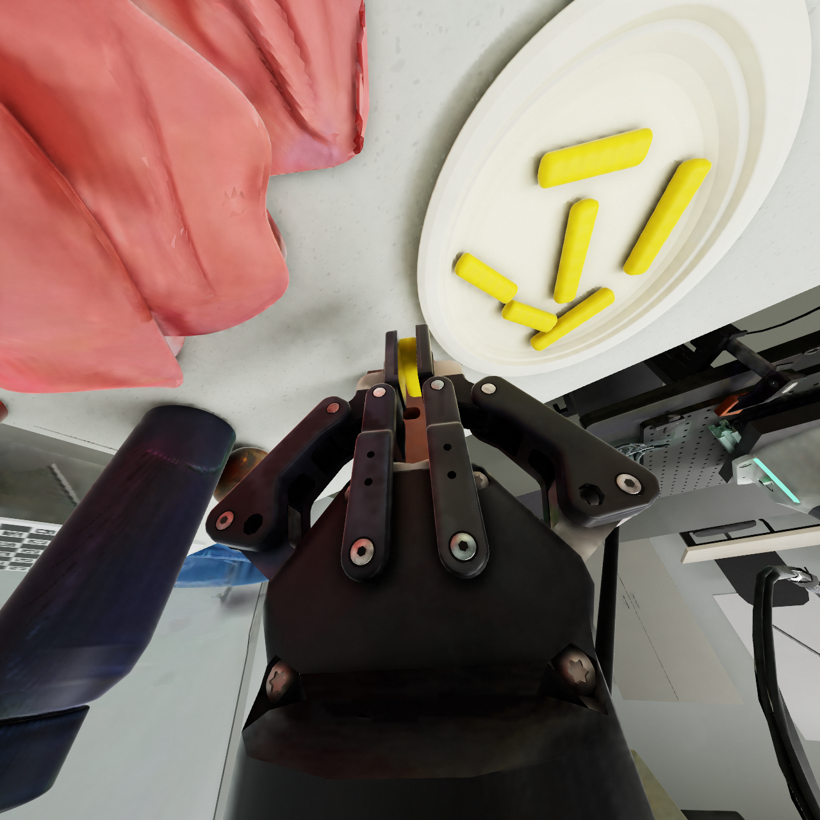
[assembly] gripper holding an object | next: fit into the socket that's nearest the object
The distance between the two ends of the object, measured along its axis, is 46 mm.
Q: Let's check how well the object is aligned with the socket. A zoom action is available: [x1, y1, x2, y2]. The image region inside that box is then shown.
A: [340, 310, 480, 450]
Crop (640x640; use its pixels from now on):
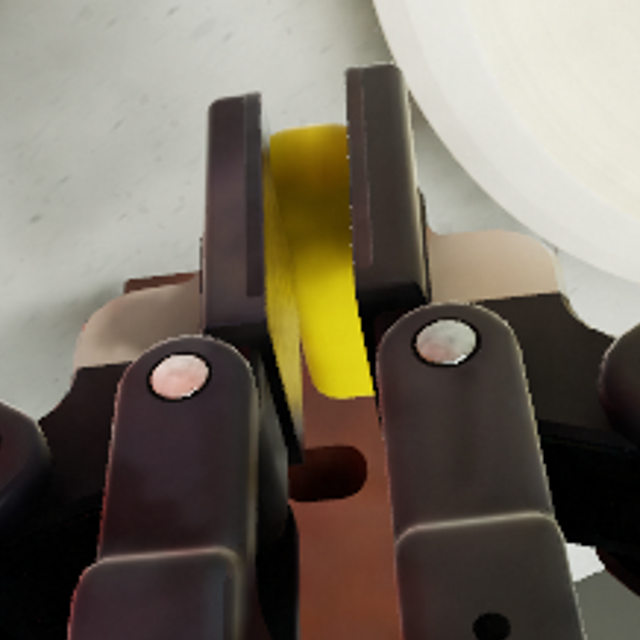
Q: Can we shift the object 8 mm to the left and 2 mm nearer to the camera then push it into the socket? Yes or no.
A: No. Swing the object's back end 9° further from the camera, pivoting on its leading end. Then make that move, and push it straight in.
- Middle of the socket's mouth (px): (323, 473)
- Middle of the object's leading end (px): (357, 377)
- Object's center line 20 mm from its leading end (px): (338, 290)
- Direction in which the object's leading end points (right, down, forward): [0.14, 0.50, 0.86]
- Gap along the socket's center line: 17 mm
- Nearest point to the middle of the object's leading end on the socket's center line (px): (305, 397)
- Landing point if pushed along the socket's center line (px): (371, 454)
